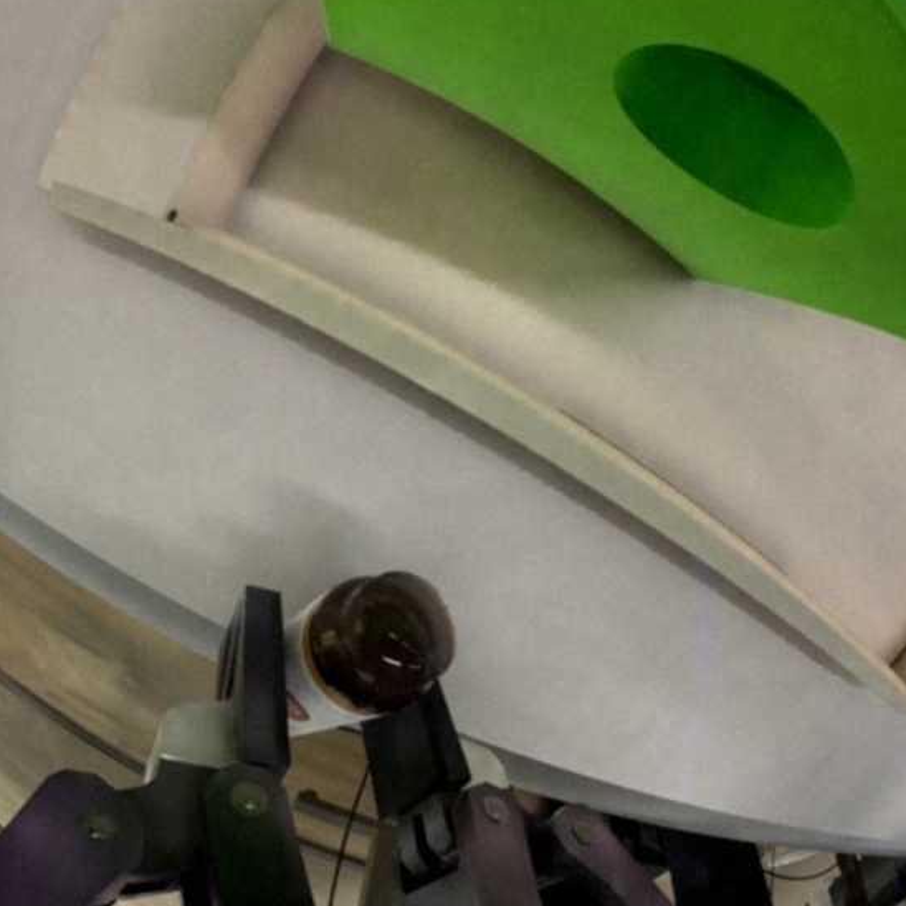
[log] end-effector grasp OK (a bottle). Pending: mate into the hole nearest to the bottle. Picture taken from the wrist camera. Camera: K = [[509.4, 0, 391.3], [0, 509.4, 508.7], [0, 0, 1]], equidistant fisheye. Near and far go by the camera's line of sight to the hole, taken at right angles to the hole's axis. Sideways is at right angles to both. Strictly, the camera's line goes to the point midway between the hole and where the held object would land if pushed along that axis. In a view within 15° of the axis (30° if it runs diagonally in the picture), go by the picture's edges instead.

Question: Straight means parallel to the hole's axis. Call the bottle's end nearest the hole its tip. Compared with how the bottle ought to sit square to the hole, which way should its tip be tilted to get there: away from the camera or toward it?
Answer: Away from the camera
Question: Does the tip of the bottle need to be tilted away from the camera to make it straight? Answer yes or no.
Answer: yes
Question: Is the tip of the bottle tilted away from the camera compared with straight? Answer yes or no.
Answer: no
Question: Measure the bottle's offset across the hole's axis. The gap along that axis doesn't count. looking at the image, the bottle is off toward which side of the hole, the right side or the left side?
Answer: the left side
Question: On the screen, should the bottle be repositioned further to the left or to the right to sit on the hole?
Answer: It should be repositioned further to the right.
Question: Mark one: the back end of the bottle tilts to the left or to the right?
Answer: left
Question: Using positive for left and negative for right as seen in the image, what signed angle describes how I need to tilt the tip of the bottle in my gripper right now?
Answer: 16°
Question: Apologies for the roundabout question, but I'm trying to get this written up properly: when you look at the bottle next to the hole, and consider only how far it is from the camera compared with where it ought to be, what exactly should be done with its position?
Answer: Move it closer to the camera
